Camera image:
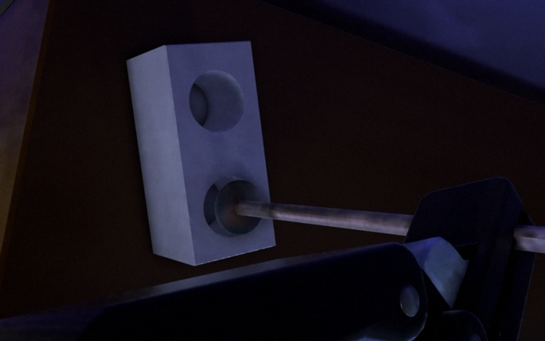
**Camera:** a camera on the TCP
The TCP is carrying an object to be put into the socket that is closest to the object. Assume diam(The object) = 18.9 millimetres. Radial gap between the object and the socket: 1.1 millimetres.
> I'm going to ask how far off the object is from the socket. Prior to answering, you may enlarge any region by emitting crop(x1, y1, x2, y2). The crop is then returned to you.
crop(170, 70, 410, 310)
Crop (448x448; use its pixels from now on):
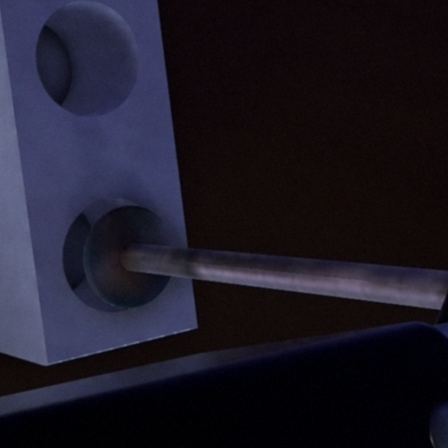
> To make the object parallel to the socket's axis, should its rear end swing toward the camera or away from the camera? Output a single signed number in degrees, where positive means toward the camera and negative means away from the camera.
1
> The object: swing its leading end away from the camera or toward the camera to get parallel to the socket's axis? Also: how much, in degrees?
away, 1 deg
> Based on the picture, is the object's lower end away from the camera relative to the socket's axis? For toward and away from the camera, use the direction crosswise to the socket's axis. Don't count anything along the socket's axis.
yes
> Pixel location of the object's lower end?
(127,256)
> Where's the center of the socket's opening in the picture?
(114,255)
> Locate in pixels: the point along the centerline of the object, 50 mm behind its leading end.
(294,274)
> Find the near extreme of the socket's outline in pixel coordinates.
(62,249)
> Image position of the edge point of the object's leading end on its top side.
(133,205)
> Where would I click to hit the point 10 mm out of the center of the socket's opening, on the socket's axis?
(140,258)
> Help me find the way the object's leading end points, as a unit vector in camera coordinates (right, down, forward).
[-0.55, -0.01, 0.84]
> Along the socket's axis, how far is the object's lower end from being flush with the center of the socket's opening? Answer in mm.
2 mm
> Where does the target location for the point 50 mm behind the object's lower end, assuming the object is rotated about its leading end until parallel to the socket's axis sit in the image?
(288,274)
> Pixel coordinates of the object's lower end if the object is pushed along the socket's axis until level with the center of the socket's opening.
(123,256)
